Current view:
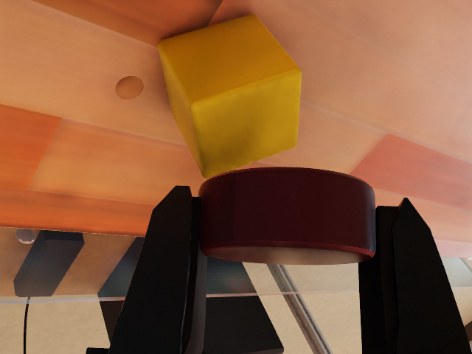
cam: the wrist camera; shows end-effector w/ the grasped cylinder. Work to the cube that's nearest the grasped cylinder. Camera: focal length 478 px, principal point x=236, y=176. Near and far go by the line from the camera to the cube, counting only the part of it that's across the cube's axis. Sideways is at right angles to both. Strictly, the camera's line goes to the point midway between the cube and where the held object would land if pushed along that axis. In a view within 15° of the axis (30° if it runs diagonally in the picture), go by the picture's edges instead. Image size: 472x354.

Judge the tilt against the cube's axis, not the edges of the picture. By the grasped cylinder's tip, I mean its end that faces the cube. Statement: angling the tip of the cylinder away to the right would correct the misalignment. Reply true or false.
false
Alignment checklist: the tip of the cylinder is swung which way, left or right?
right
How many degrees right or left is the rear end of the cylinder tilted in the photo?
32.1° left.
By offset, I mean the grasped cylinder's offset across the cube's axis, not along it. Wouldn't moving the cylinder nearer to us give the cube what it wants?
Yes
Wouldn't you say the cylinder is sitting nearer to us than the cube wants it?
No
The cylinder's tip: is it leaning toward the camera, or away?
toward
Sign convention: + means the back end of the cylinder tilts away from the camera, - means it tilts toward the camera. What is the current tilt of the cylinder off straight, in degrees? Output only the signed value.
+15.8
